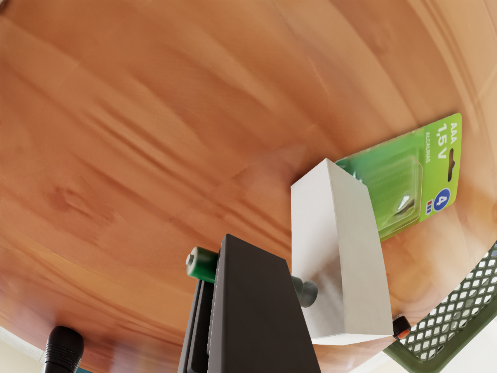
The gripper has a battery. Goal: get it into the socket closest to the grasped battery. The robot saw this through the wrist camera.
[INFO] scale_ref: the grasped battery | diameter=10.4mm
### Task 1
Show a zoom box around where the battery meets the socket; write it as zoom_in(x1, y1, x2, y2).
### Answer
zoom_in(260, 230, 360, 330)
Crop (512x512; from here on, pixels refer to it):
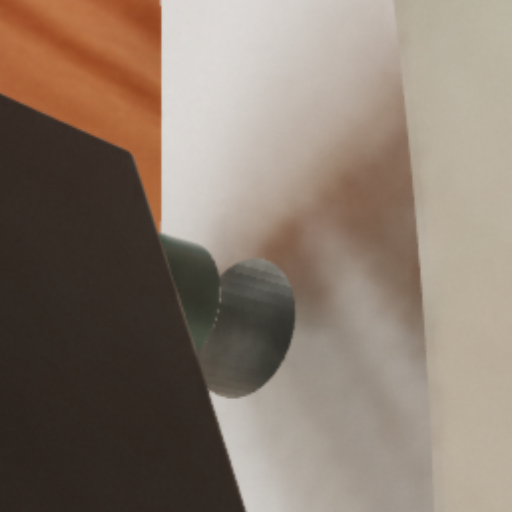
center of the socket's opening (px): (242, 328)
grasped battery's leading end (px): (179, 307)
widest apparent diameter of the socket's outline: 143 px
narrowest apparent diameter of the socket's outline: 97 px
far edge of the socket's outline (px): (196, 316)
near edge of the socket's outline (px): (291, 340)
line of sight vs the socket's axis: 47°
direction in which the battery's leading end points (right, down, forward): [0.85, 0.39, 0.35]
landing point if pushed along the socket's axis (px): (236, 321)
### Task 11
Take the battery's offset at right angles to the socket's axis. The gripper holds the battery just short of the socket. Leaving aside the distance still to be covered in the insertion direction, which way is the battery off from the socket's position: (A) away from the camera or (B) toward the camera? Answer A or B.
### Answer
A
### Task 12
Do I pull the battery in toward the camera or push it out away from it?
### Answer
Pull it in toward the camera, 1 mm.
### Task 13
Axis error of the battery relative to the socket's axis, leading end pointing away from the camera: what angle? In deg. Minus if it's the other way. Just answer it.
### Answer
-1
